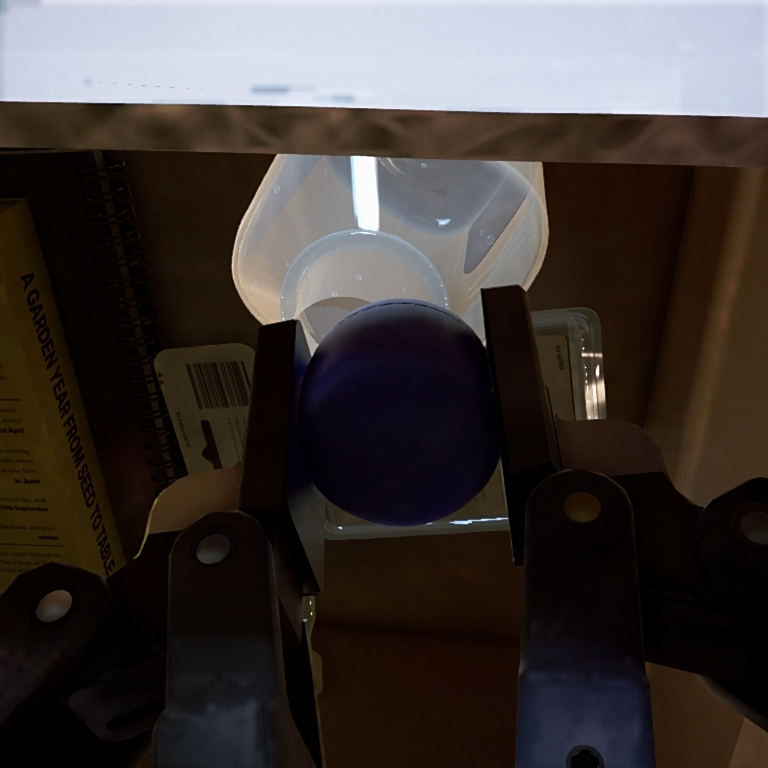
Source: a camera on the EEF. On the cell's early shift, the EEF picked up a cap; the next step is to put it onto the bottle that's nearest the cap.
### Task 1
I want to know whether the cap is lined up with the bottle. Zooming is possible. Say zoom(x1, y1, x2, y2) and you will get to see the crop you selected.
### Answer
zoom(160, 200, 550, 590)
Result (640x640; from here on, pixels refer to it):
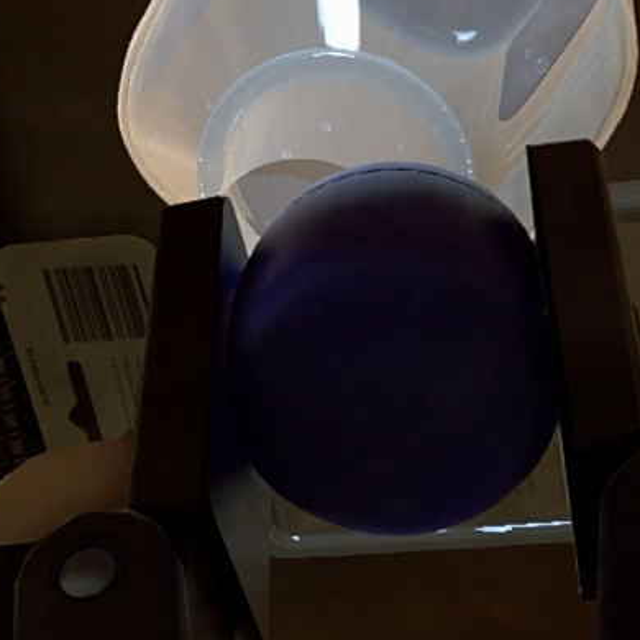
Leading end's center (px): (396, 299)
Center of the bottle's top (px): (308, 257)
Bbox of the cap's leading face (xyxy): [248, 157, 545, 429]
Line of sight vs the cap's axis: 23°
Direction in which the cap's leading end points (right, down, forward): [0.04, -0.40, 0.92]
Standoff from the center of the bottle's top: 11.2 mm
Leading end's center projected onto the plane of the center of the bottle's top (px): (408, 246)

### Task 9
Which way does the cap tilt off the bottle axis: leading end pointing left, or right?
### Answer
Left

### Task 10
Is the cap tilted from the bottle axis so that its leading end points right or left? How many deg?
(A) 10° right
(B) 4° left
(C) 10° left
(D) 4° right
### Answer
B

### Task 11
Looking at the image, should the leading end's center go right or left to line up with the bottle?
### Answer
Left

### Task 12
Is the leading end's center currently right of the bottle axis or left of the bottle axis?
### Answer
Right

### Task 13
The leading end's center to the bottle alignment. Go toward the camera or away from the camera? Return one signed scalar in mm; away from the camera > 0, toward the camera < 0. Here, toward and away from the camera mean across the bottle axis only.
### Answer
4.7

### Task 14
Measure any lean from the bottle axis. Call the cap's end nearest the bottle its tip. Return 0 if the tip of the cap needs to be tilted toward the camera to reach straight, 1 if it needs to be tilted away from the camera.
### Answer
0
